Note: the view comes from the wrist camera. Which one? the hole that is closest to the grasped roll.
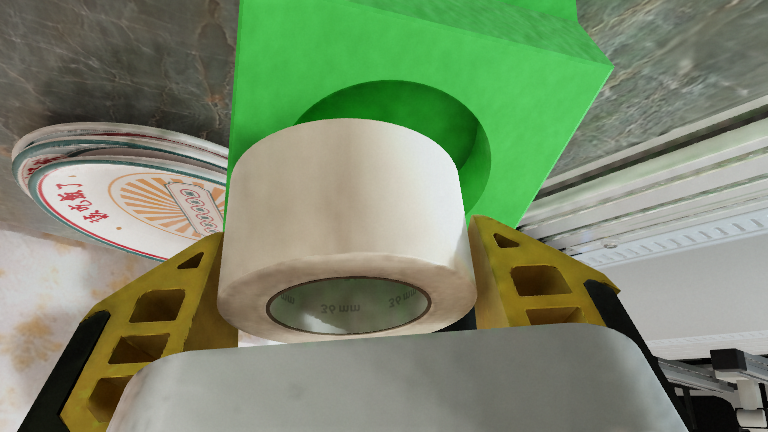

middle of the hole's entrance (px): (386, 175)
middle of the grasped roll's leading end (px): (346, 192)
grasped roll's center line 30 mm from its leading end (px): (349, 286)
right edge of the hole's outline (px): (490, 169)
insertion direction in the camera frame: [-0.06, -0.69, 0.73]
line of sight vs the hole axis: 39°
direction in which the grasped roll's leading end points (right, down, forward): [-0.06, -0.86, 0.51]
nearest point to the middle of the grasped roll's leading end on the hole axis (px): (388, 199)
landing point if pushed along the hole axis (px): (346, 169)
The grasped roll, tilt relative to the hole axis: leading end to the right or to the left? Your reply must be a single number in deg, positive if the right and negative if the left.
0
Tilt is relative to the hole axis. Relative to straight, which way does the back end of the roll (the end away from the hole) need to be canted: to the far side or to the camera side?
Camera side
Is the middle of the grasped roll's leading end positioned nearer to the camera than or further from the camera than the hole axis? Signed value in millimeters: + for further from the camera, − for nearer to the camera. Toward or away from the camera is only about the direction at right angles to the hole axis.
-3.7
